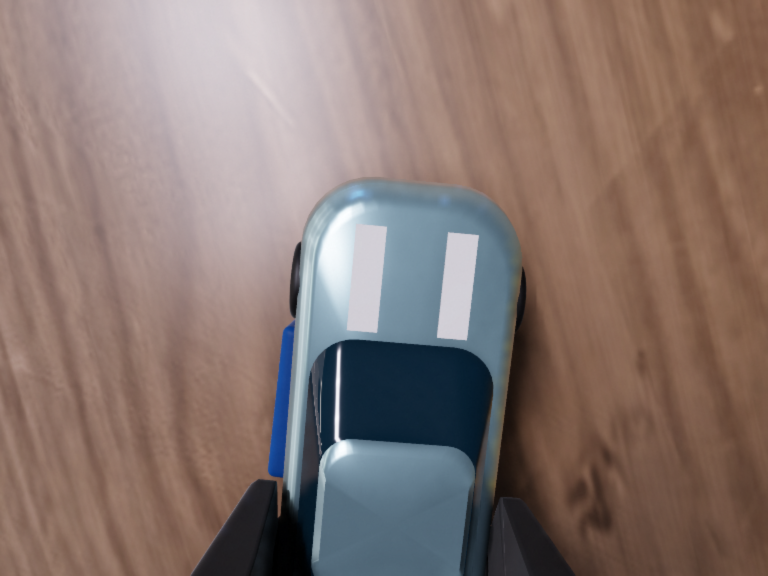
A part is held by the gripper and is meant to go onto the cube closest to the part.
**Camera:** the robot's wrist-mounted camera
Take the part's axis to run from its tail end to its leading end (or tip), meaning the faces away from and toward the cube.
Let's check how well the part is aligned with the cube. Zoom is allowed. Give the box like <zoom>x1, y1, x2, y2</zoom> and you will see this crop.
<zoom>190, 146, 620, 576</zoom>
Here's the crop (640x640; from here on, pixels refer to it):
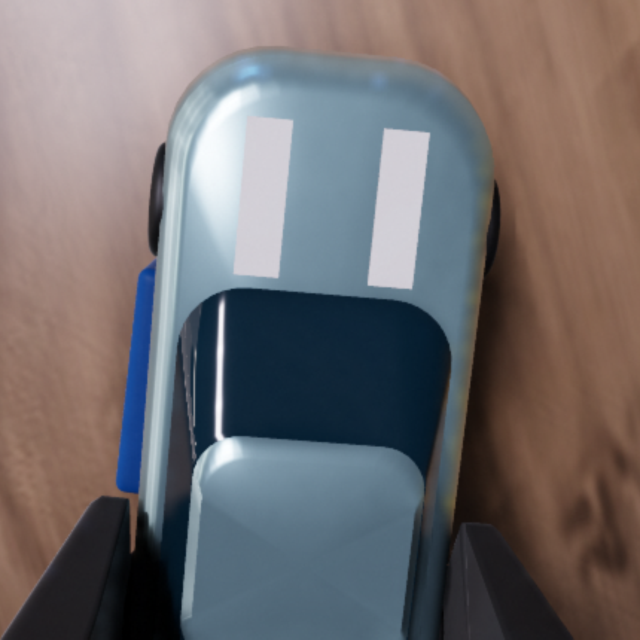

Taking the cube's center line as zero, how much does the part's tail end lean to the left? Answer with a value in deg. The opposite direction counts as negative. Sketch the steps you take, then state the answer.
Leading end at (298, 402)
20 mm back along its center line: (310, 481)
If it were straight, that would be at (294, 473)
The difference has a component of 16.5 px to the right
At about 11.82 px/mm, that's 16.5 / 11.82 = 1.4 mm
Its tail end leans asin(1.4 / 20) = 4° that way, so its leading end points to the left
So: -4

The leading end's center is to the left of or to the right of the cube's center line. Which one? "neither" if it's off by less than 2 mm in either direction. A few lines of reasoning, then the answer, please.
Leading end at (298, 402), cube at (240, 398)
Gap along the axis ≈ 2.5 mm
Pushed straight on, it lands at (299, 395)
Its miss has a component of 57.9 px to the right
Scale that way ≈ 9.24 px/mm
Offset = 57.9 / 9.24 = 6.3 mm
So: right

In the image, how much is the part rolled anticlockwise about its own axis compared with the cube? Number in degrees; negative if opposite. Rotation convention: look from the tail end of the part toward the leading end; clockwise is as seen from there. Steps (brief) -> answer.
Across its leading end, its midline runs from (144, 390) to (450, 413)
Matched to the cube, that would run from (145, 386) to (449, 417)
So it's rolled about 1° anticlockwise
So: +1

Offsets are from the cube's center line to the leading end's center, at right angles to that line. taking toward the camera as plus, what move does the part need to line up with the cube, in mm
-1.4 mm

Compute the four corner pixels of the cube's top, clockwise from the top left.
(133, 266), (373, 295), (344, 526), (110, 497)

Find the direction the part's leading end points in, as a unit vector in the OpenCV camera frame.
[-0.04, -0.14, 0.99]

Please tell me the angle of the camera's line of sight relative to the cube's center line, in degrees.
18 degrees
